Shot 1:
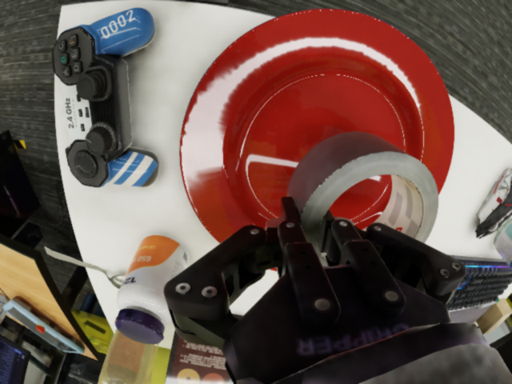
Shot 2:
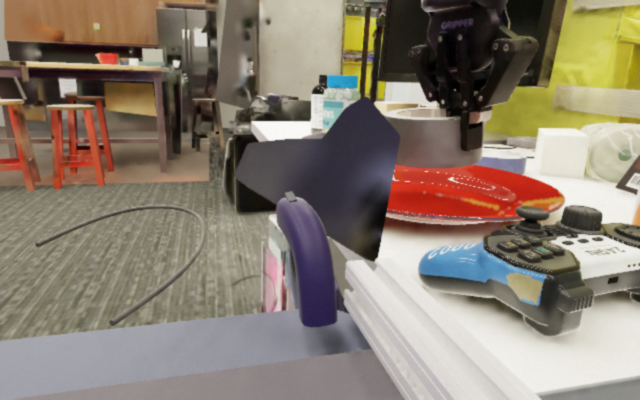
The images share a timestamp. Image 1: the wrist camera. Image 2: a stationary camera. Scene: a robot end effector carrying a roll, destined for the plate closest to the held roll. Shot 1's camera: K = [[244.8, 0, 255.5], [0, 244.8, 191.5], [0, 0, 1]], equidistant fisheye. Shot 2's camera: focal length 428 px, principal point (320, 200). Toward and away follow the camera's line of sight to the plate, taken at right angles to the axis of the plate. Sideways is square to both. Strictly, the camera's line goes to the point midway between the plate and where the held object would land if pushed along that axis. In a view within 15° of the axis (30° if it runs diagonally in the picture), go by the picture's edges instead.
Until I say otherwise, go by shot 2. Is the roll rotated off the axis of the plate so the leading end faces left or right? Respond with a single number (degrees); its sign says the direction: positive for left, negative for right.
-4
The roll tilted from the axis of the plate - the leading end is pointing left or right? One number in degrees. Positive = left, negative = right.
-4
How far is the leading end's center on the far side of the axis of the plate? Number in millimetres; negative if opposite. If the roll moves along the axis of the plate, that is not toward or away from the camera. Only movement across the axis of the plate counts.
10.6
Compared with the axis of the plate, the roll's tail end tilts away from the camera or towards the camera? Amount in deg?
Towards, 4°
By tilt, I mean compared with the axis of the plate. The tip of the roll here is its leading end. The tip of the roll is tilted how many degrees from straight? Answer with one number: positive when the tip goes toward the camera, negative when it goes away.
-4°
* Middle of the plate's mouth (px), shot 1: (334, 173)
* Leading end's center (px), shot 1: (350, 195)
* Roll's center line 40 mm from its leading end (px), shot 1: (371, 223)
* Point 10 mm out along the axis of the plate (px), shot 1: (338, 178)
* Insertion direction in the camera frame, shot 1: [-0.02, -0.51, 0.86]
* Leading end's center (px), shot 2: (431, 156)
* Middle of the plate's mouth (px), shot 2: (428, 180)
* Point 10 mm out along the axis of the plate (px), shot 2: (429, 171)
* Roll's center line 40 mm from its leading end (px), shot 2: (432, 119)
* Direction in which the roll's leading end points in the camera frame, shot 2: [0.05, 0.95, 0.31]
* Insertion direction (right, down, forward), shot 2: [-0.03, 0.96, 0.27]
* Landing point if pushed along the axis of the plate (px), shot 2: (428, 178)
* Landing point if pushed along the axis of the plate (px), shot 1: (341, 181)
